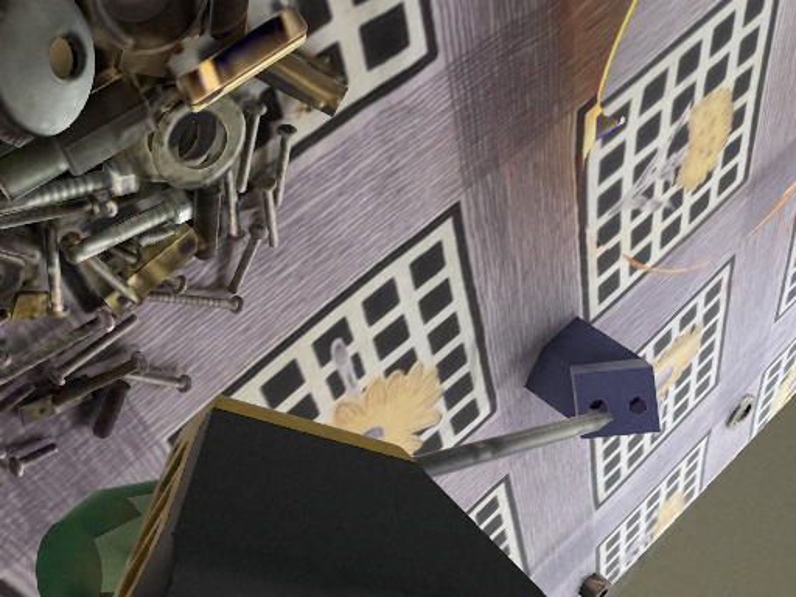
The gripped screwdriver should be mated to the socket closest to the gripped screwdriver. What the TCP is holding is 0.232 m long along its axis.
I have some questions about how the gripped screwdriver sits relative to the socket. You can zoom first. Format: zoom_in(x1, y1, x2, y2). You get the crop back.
zoom_in(540, 330, 700, 490)
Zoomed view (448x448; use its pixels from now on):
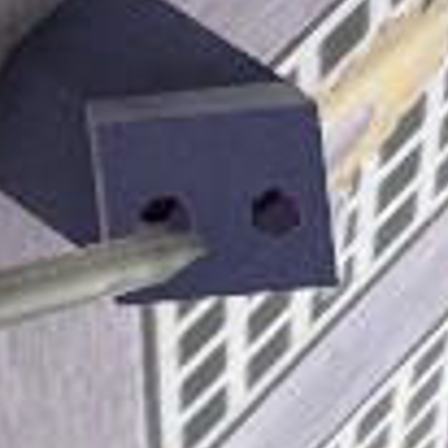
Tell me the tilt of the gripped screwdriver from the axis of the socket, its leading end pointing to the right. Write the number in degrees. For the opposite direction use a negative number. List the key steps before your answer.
Leading end at (197, 245)
50 mm back along its center line: (39, 284)
If it were straight, that would be at (234, 315)
The difference has a component of 193.5 px to the left
At about 9.22 px/mm, that's 193.5 / 9.22 = 21.0 mm
Its rear end leans asin(21.0 / 50) = 25° that way, so its leading end points to the right
Answer: 25
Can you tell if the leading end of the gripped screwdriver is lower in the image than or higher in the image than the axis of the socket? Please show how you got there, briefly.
Leading end at (197, 245), socket at (165, 224)
Gap along the axis ≈ 27.1 mm
Pushed straight in, it lands at (180, 215)
Its miss has a component of 9.1 px toward the top of the picture
Scale that way ≈ 7.22 px/mm
Offset = 9.1 / 7.22 = 1.3 mm
Answer: higher
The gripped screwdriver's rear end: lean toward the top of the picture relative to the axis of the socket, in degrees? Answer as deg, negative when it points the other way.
2
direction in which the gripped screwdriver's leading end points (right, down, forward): [0.54, 0.02, 0.84]
